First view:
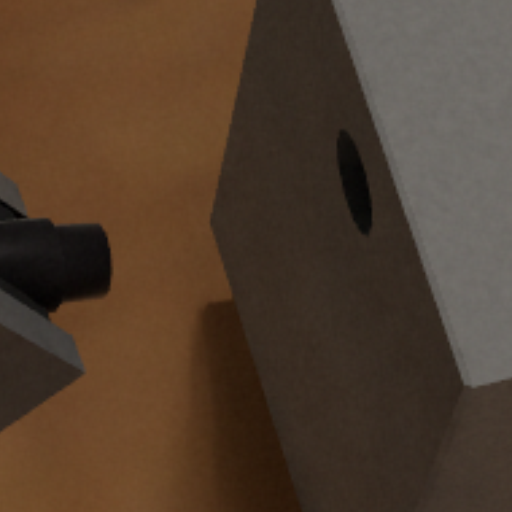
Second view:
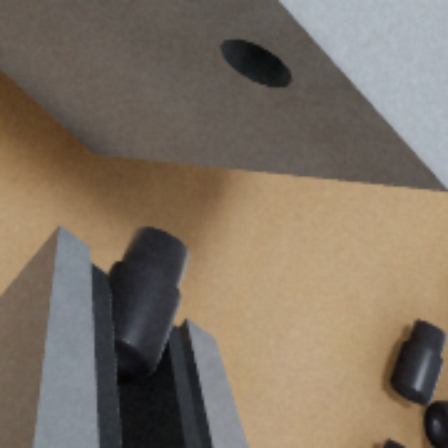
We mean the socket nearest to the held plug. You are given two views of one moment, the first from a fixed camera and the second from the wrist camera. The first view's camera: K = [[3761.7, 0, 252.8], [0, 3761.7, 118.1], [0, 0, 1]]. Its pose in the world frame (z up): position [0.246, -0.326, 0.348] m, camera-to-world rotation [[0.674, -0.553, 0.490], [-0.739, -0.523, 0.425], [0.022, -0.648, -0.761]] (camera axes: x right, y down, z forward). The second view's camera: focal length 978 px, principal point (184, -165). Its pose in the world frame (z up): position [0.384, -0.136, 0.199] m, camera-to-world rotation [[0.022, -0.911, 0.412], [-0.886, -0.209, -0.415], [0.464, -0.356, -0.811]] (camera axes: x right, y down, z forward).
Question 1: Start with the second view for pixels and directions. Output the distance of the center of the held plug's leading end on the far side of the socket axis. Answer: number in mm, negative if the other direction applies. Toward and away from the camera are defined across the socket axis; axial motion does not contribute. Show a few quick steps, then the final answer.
The second view: leading end at (161, 245), socket at (255, 63)
The first view: leading end at (98, 260), socket at (354, 182)
Let g be the gap along the axis, d the offset away from the second view's camera, and s the offset to the right in the second view
s ≈ -0.1 mm
In the second view it looks 21.6 mm out along the axis: 0.9 g + 0.43 d = 21.6
In the first view it looks 1.5 mm across the axis (down is positive): 0.87 d + 0.5 s = 1.5
Solving: g = 23.1 mm, d = 1.8 mm
Answer: +1.8

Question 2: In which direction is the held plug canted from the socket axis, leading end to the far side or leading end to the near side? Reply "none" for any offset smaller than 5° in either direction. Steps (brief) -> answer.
If it were straight, the held plug would be seen about 76° from end-on
It's seen about 64° from end-on
Its back end leans 76 - 64 = 12° to the near side, so its leading end points to the far side
Answer: far side
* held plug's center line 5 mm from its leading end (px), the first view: (43, 265)
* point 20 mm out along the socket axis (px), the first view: (131, 234)
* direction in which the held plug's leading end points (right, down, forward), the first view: [0.93, -0.07, 0.37]
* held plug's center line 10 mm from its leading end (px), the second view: (124, 335)
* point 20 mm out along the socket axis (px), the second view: (177, 216)
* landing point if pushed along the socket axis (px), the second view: (252, 69)
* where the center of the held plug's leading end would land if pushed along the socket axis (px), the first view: (355, 200)

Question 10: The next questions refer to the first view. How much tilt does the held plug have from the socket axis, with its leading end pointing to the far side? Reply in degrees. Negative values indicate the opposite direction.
+10
